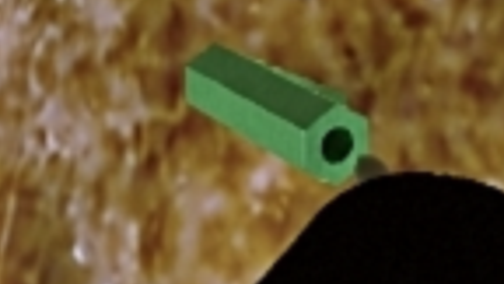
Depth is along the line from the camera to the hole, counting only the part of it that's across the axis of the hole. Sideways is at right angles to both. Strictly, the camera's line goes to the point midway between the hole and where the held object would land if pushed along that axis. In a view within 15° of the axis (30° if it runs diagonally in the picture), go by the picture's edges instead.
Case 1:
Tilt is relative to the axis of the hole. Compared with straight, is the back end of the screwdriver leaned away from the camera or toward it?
Toward the camera

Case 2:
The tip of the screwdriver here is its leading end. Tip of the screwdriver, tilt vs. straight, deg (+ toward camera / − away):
-20°

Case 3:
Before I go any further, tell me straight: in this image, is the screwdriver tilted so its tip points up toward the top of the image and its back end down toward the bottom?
Yes

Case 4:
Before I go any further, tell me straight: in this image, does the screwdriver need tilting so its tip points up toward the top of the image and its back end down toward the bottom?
No

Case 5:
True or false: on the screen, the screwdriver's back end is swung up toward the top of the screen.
False
